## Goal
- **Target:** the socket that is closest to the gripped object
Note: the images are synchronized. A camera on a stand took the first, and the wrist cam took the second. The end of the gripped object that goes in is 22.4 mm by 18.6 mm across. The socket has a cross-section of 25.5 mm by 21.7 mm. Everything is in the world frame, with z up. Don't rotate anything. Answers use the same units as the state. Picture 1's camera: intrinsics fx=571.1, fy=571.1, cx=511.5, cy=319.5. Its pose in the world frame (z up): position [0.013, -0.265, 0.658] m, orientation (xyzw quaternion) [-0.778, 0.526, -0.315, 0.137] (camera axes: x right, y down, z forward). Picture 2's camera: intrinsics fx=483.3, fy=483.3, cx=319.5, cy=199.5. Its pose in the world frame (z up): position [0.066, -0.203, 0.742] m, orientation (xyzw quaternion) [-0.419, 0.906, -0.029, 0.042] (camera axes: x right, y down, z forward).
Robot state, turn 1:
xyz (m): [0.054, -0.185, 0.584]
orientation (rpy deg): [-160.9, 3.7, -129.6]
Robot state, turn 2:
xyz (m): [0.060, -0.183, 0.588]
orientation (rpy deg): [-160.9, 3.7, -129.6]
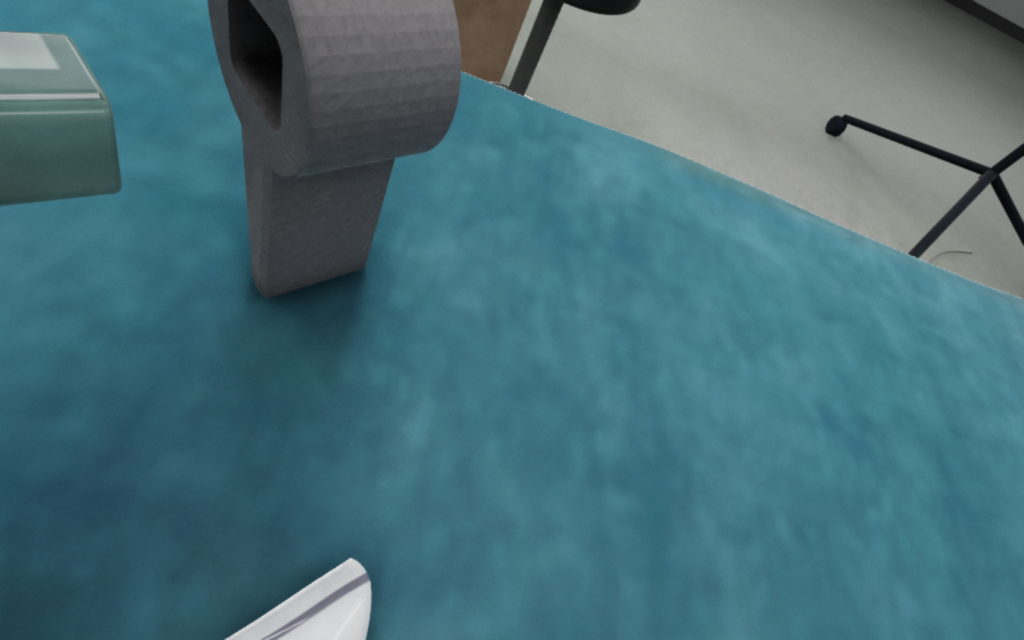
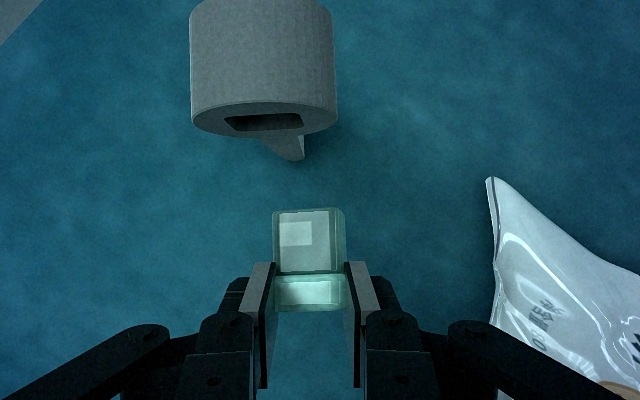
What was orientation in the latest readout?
[-160.9, 3.7, -129.6]
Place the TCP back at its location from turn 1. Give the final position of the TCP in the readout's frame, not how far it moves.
[0.054, -0.185, 0.584]
